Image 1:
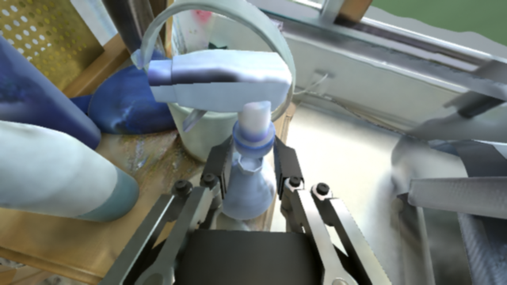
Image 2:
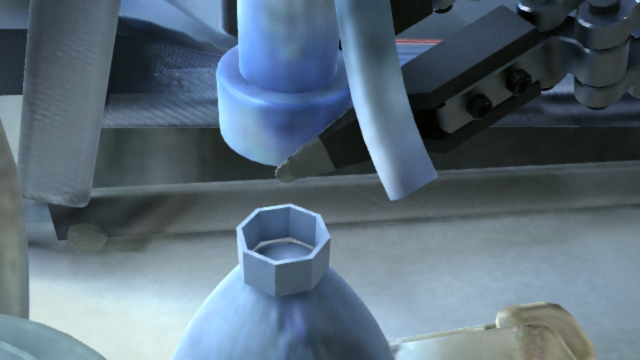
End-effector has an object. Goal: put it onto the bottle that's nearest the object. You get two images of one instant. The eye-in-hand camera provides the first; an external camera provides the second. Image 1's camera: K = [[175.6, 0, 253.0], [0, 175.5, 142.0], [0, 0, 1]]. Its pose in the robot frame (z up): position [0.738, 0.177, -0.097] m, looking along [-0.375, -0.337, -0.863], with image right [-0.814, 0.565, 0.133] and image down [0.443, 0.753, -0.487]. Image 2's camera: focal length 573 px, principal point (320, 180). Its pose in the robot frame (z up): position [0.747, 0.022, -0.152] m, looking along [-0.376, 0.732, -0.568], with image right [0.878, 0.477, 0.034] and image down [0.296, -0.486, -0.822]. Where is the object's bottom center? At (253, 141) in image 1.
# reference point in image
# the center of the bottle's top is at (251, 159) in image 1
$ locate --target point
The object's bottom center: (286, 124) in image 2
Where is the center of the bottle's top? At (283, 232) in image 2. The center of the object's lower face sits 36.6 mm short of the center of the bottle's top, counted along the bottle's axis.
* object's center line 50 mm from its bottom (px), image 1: (254, 95)
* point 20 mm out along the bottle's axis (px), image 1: (254, 150)
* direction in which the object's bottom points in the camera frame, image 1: [-0.01, 0.52, 0.86]
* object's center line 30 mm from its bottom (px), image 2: (289, 8)
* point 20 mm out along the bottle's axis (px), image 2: (283, 174)
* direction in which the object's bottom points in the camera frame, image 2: [-0.06, 0.75, 0.66]
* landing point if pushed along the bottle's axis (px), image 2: (286, 238)
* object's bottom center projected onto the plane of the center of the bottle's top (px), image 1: (248, 159)
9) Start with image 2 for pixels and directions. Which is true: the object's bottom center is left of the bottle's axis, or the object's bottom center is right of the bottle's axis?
right
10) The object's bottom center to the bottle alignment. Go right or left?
left
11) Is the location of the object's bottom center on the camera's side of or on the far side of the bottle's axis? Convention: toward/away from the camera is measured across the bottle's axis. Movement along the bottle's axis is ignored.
camera's side
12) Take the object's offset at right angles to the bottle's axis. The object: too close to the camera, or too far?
Too close
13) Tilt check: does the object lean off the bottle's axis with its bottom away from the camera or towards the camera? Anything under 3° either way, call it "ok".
away
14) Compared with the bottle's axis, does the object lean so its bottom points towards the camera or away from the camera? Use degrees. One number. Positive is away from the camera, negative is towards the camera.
7
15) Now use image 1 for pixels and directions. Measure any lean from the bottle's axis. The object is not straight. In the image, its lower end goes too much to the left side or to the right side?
right
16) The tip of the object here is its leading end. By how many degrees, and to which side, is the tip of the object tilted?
7° to the right
